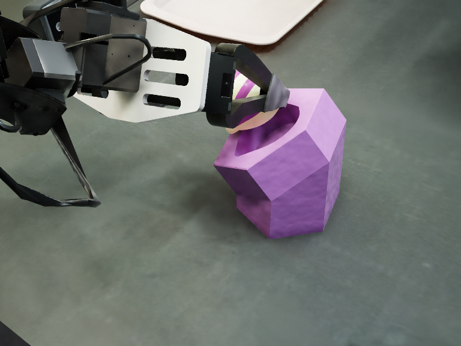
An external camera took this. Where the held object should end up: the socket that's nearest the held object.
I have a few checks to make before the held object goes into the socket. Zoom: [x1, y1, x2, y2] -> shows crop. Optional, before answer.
[220, 50, 380, 210]
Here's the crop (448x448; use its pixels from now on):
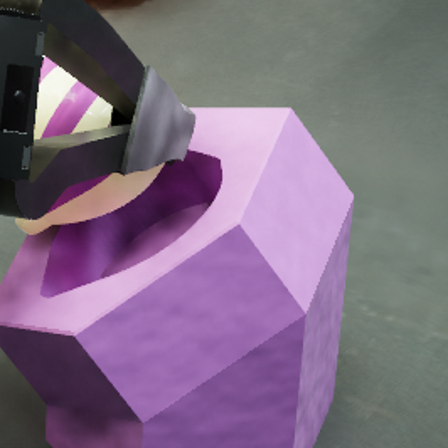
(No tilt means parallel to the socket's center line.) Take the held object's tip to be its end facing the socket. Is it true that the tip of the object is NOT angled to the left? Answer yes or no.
yes
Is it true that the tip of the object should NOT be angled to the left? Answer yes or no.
no
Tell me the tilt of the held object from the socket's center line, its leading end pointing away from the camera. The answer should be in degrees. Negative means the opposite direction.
19
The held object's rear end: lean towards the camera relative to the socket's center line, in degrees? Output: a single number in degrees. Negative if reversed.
19
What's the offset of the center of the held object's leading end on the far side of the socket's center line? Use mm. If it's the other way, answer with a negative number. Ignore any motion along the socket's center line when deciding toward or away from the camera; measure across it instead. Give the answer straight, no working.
30.3
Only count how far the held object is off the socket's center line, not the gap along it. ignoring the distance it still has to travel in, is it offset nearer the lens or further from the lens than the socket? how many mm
further from the lens, 30.3 mm
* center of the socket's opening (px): (132, 214)
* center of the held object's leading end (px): (93, 148)
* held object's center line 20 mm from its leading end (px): (49, 107)
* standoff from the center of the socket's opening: 9.3 mm
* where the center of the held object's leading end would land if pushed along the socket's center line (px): (113, 175)
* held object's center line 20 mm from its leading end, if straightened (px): (49, 90)
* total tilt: 20 deg
